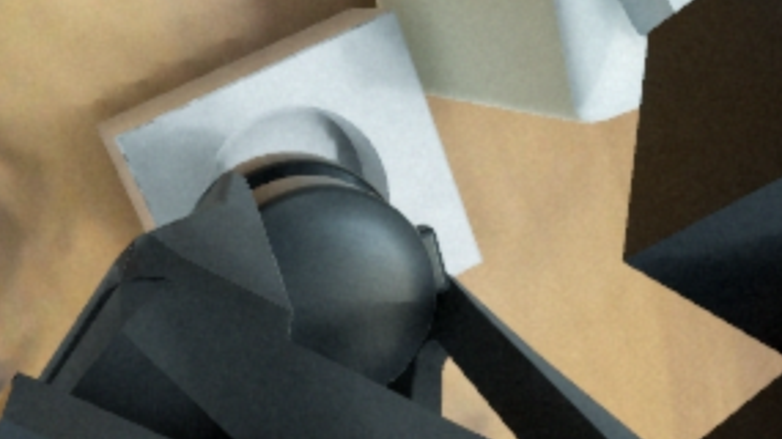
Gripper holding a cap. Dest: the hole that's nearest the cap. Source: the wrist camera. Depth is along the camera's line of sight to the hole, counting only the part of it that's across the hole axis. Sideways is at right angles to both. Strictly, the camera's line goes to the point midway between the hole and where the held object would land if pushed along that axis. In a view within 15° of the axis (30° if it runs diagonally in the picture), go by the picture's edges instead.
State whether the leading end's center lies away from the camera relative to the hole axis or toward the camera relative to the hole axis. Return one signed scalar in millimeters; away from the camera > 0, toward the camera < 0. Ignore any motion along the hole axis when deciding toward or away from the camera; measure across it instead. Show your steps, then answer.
Leading end at [287, 256], hole at [299, 204]
Gap along the axis ≈ 29.5 mm
Pushed straight in, it lands at [247, 229]
Its miss has a component of 31.8 px toward the camera
Scale that way ≈ 4.07 px/mm
Offset = 31.8 / 4.07 = 7.8 mm
So: -7.8
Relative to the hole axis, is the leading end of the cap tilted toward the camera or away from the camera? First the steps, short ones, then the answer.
Leading end at [287, 256]
30 mm back along its center line: [322, 302]
If it were straight, that would be at [338, 290]
The difference has a component of 7.6 px toward the camera
At about 5.06 px/mm, that's 7.6 / 5.06 = 1.5 mm
Its rear end leans asin(1.5 / 30) = 3° that way, so its leading end points away from the camera
So: Away
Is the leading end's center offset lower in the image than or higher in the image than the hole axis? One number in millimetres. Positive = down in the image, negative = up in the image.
11.1
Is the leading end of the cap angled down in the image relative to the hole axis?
No
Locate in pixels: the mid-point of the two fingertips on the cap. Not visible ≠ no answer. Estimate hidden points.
[324, 249]
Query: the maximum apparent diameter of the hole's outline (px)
194 px
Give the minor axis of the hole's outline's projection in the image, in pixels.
184 px
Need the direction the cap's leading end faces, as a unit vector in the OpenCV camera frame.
[-0.22, -0.30, 0.93]
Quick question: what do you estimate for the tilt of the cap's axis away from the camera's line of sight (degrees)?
20°
